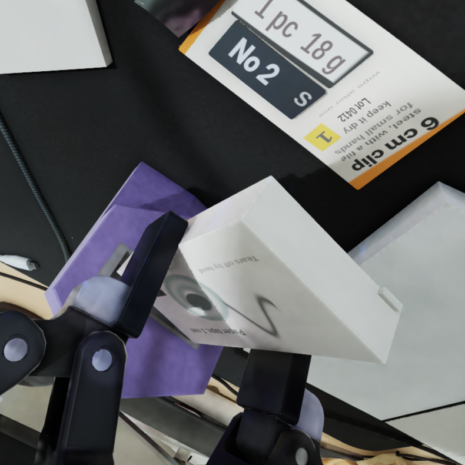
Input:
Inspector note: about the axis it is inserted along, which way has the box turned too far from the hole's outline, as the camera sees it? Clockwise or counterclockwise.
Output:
clockwise
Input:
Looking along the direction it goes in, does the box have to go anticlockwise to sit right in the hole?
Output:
Yes
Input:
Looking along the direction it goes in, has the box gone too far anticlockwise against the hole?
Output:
No
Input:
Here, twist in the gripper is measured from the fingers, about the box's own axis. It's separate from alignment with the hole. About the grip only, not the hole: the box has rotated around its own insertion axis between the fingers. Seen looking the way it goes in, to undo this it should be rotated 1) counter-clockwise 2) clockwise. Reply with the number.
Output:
1
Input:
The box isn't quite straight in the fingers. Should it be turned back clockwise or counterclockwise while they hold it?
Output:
It should be turned back counterclockwise, 12 degrees.
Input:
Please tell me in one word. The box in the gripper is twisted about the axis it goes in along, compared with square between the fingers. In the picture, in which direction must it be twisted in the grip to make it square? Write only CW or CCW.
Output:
CCW
